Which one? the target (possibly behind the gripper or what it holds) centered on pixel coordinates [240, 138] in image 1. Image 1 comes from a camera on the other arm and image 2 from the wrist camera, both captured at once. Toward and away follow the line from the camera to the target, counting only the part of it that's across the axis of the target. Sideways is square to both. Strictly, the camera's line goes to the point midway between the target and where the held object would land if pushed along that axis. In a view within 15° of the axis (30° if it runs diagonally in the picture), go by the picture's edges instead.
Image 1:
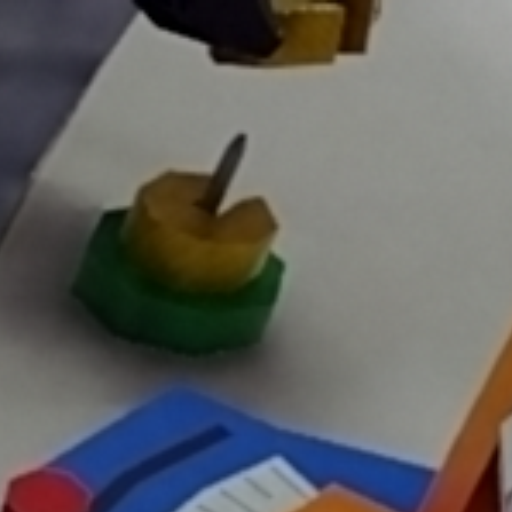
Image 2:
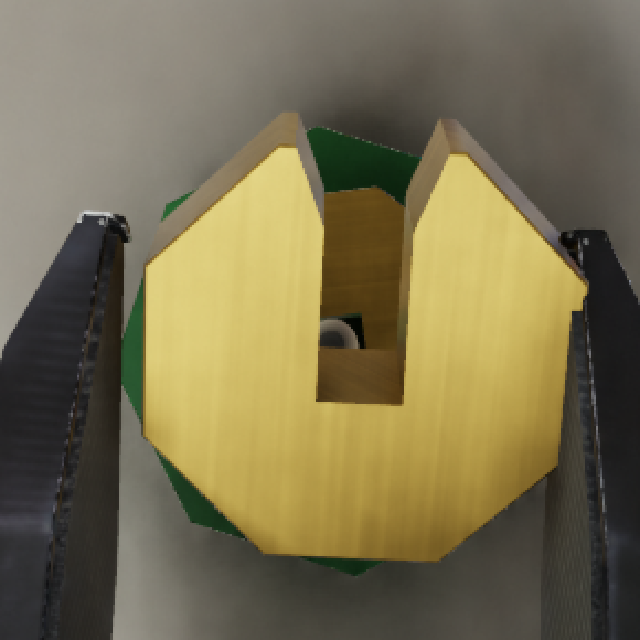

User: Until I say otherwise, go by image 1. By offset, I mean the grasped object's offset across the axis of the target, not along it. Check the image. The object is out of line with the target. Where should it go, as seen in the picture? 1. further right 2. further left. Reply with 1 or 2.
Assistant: 2
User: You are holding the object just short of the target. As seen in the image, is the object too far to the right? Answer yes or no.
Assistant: Yes
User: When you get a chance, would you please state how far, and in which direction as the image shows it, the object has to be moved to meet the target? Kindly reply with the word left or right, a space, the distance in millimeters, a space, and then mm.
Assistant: left 1.0 mm
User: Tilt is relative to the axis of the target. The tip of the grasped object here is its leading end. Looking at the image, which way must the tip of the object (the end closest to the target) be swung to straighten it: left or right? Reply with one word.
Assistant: left
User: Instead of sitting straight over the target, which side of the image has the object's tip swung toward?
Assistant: Right
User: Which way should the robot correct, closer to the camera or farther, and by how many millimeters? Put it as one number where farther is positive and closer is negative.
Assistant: +3.8 mm
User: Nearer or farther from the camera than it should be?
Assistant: nearer
